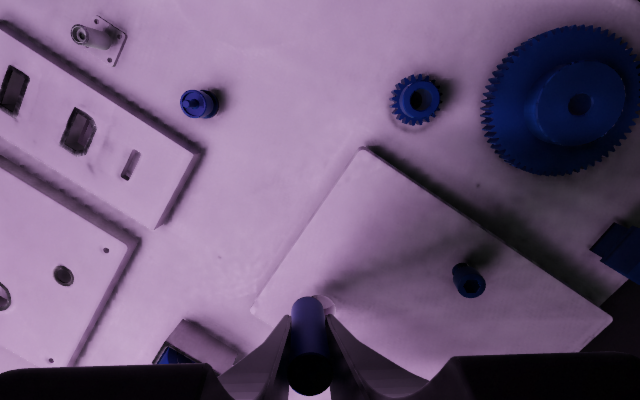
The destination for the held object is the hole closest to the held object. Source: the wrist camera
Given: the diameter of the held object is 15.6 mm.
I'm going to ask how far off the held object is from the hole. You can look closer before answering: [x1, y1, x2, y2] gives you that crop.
[190, 160, 430, 400]
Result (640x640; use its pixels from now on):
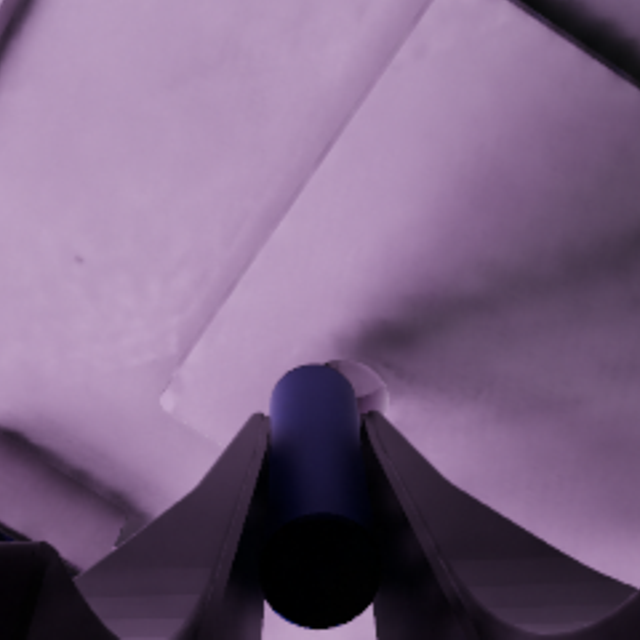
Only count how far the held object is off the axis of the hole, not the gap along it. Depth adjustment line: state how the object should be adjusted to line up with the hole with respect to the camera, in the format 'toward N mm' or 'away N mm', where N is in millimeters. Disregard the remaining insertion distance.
away 8 mm
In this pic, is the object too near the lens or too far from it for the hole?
Too near
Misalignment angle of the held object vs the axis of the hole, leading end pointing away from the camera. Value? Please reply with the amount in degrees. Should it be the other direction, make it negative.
11
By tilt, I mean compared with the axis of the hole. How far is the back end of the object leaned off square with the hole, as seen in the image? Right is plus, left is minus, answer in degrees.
7°
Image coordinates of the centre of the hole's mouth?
[344, 398]
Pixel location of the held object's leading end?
[313, 404]
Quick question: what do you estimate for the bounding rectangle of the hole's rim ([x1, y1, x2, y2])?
[302, 360, 387, 435]
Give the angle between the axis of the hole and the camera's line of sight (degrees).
33 degrees
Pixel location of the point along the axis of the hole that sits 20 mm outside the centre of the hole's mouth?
[334, 463]
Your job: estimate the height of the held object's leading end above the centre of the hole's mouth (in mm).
15 mm
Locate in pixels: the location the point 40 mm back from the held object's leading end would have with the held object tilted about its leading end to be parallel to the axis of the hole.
[276, 574]
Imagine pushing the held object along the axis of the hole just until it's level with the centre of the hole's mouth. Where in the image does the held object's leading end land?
[322, 359]
